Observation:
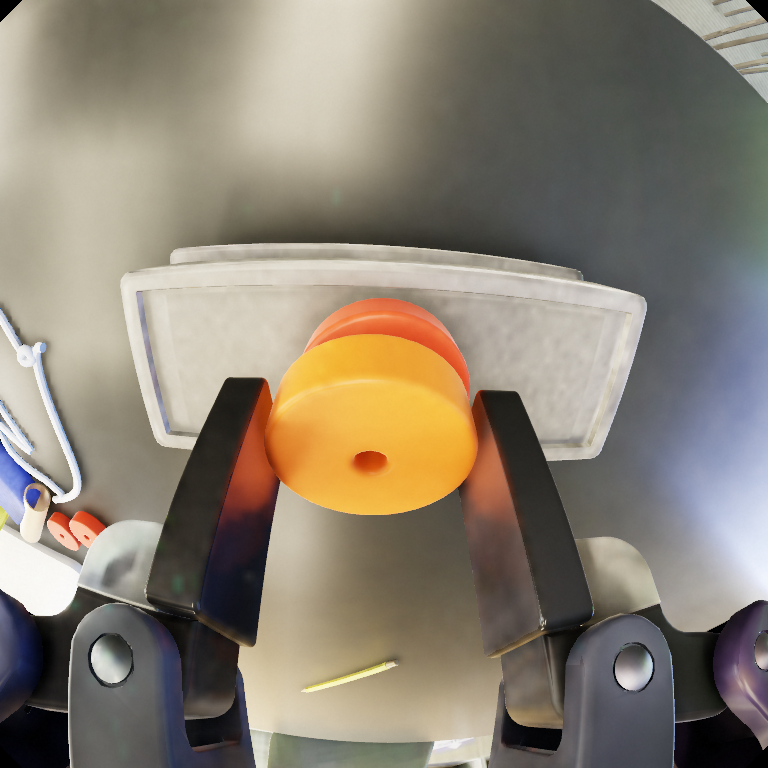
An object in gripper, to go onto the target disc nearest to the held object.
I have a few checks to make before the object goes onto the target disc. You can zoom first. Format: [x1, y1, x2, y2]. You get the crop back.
[210, 210, 550, 550]
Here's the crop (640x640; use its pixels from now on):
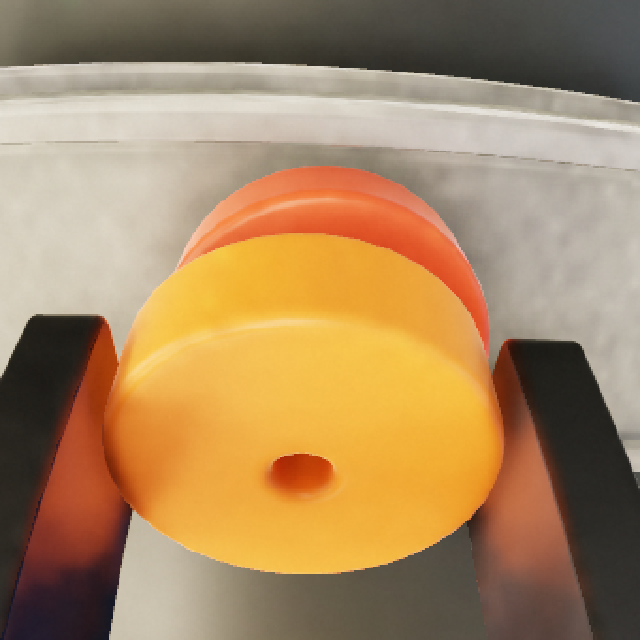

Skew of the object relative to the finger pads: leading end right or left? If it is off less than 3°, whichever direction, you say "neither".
neither

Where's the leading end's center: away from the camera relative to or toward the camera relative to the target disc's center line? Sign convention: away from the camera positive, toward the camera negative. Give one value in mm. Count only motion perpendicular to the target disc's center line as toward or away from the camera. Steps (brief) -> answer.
Leading end at (304, 381), target disc at (324, 359)
Gap along the axis ≈ 3.9 mm
Pushed straight on, it lands at (305, 361)
Its miss has a component of 2.3 px away from the camera
Scale that way ≈ 8.76 px/mm
Offset = 2.3 / 8.76 = 0.3 mm
=> 0.3

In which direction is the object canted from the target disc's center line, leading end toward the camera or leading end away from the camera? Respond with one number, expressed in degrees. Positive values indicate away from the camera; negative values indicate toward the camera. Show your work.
If it were straight, the object would be seen about 31° from end-on
It's seen about 45° from end-on
Its tail end leans 45 - 31 = 14° away from the camera, so its leading end points toward the camera
=> -14

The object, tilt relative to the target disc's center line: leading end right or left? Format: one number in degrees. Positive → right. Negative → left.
0
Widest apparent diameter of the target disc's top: 337 px
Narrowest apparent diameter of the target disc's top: 294 px
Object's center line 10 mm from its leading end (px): (302, 465)
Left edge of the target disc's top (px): (155, 357)
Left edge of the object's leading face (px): (129, 378)
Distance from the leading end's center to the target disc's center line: 1.9 mm
